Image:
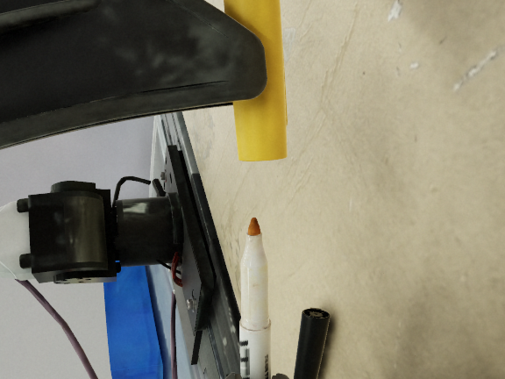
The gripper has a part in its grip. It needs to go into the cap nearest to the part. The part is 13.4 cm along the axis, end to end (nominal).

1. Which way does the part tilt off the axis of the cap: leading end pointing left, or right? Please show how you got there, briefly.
Leading end at (254,217)
50 mm back along its center line: (255,363)
If it were straight, that would be at (265,372)
The difference has a component of 9.5 px left
At about 3.08 px/mm, that's 9.5 / 3.08 = 3.1 mm
Its back end leans asin(3.1 / 50) = 4° that way, so its leading end points right
Final answer: right
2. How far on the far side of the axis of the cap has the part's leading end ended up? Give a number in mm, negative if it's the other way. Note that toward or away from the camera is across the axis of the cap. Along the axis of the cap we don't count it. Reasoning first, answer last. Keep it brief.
Leading end at (254,217), cap at (262,158)
Gap along the axis ≈ 17.9 mm
Pushed straight in, it lands at (249,152)
Its miss has a component of 6.9 px to the far side
Scale that way ≈ 0.4 px/mm
Offset = 6.9 / 0.4 = 17.2 mm
Final answer: 17.2
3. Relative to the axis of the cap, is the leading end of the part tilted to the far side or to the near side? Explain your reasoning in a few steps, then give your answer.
Leading end at (254,217)
50 mm back along its center line: (255,363)
If it were straight, that would be at (265,372)
The difference has a component of 8.1 px to the far side
At about 1.71 px/mm, that's 8.1 / 1.71 = 4.7 mm
Its back end leans asin(4.7 / 50) = 5° that way, so its leading end points to the near side
Final answer: near side
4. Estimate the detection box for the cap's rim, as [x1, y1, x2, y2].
[242, 155, 284, 161]
